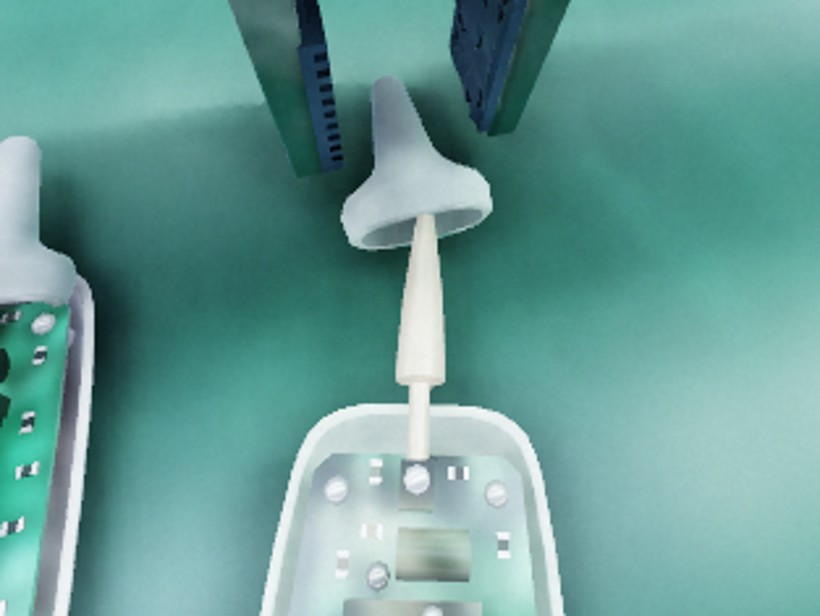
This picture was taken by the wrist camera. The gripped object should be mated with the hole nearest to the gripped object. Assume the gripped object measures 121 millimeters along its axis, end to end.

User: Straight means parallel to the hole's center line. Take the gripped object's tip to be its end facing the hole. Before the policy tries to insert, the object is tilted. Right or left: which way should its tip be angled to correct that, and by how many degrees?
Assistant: Left, 16 degrees
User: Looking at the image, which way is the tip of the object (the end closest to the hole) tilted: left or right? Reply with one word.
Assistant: right
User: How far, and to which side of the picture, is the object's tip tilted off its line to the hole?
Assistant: 16° to the right
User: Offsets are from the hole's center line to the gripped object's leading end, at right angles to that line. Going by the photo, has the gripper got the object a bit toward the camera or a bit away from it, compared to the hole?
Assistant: A bit toward the camera, 6.8 mm.
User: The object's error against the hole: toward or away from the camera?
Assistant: Toward
